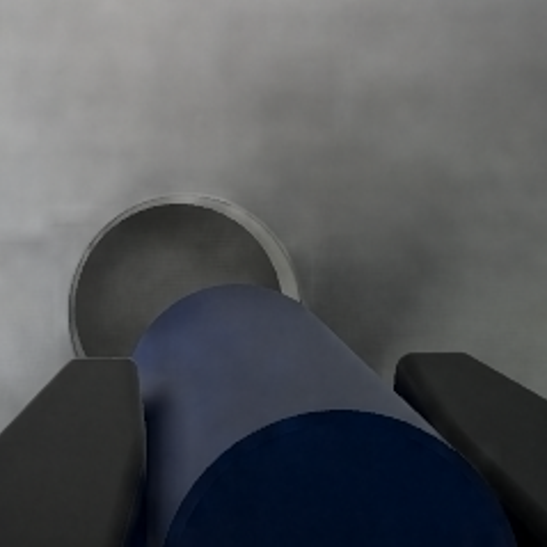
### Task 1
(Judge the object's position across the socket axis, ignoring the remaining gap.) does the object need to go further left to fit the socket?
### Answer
yes
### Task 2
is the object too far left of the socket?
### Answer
no
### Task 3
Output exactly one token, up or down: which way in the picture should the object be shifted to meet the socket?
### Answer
up
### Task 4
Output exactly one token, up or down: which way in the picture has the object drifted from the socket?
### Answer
down
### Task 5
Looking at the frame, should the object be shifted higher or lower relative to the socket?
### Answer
Higher
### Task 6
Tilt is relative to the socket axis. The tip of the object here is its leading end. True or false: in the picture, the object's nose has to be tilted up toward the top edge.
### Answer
False
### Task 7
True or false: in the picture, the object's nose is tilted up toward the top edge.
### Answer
True
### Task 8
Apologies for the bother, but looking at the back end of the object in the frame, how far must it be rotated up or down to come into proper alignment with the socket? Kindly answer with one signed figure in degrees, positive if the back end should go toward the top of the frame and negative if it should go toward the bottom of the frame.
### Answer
+6°
